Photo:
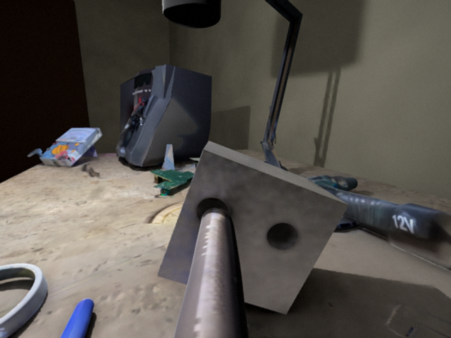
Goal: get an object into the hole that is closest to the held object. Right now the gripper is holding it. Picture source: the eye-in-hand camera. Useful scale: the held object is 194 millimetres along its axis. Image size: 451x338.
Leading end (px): (216, 221)
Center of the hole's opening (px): (212, 212)
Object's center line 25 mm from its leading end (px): (216, 243)
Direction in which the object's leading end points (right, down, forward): [-0.04, -0.13, 0.99]
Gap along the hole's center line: 1.0 mm
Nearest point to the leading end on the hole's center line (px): (212, 213)
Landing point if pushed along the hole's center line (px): (216, 220)

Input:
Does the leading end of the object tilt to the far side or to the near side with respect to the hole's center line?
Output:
Far side

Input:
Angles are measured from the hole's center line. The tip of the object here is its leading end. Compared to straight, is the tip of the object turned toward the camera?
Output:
No

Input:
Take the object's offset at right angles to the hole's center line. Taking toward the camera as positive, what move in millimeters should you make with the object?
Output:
5.1 mm

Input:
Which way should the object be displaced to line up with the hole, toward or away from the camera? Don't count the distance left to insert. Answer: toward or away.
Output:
toward
